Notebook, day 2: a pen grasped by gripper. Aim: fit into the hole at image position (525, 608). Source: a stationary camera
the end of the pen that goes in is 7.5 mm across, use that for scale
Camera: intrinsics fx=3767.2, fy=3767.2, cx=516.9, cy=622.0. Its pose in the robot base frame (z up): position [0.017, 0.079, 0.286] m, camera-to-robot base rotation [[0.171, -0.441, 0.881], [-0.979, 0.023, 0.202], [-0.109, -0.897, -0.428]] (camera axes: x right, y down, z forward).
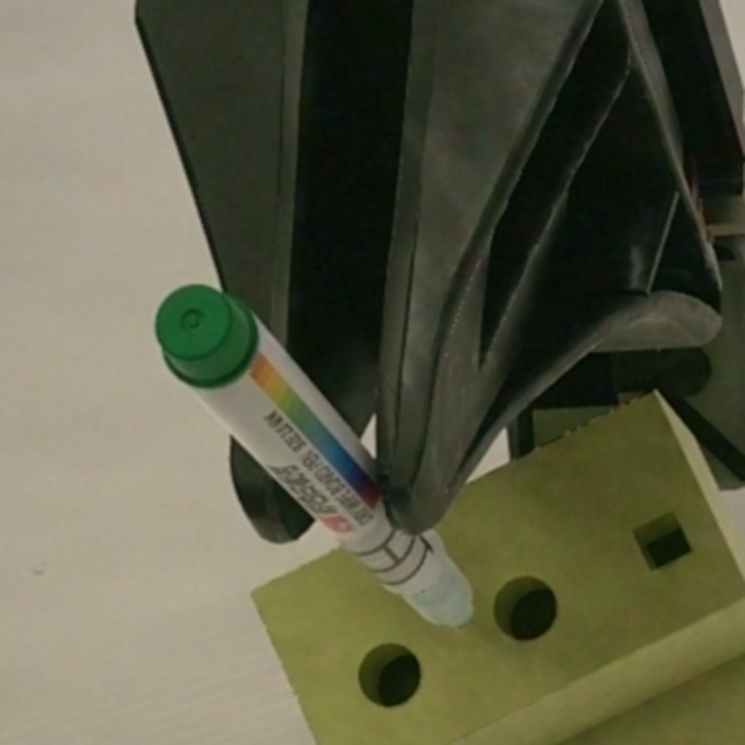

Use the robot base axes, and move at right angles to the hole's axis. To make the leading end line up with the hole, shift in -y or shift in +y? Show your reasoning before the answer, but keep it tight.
Move right ≈ 8.4 mm, along [0.00, -1.00, 0.01]
Move down in the image ≈ -1.6 mm, along [-0.57, -0.01, -0.82]
y: 8.4 × -1.0 + -1.6 × -0.01 = -8.4 mm
Answer: -y
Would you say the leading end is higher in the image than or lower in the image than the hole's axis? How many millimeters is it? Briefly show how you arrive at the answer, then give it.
Leading end at (464, 619), hole at (525, 608)
Gap along the axis ≈ 2.0 mm
Pushed straight in, it lands at (467, 621)
Its miss has a component of 11.5 px down in the image
Scale that way ≈ 6.97 px/mm
Offset = 11.5 / 6.97 = 1.6 mm
Answer: 1.6 mm lower
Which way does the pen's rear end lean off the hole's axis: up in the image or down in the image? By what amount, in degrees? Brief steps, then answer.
Leading end at (464, 619)
50 mm back along its center line: (378, 526)
If it were straight, that would be at (380, 562)
The difference has a component of 36.7 px up in the image
At about 7.66 px/mm, that's 36.7 / 7.66 = 4.8 mm
Its rear end leans asin(4.8 / 50) = 6° that way, so its leading end points down in the image
Answer: 6° up
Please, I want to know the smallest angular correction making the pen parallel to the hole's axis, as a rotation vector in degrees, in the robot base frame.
[0, -6, 0]
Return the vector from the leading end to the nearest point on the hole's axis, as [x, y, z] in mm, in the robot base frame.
[1.0, -8.4, 1.4]
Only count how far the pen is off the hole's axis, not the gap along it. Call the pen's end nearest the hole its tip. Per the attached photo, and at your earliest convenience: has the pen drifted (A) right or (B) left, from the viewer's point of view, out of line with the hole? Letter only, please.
B
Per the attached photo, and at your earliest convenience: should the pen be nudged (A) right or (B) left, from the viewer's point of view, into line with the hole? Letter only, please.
A
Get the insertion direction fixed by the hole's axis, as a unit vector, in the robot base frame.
[0.82, 0.00, -0.57]
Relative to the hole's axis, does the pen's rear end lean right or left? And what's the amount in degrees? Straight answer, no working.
0°
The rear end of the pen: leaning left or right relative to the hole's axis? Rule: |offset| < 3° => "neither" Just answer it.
neither
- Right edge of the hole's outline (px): (557, 607)
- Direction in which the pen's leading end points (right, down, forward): [0.21, 0.24, 0.95]
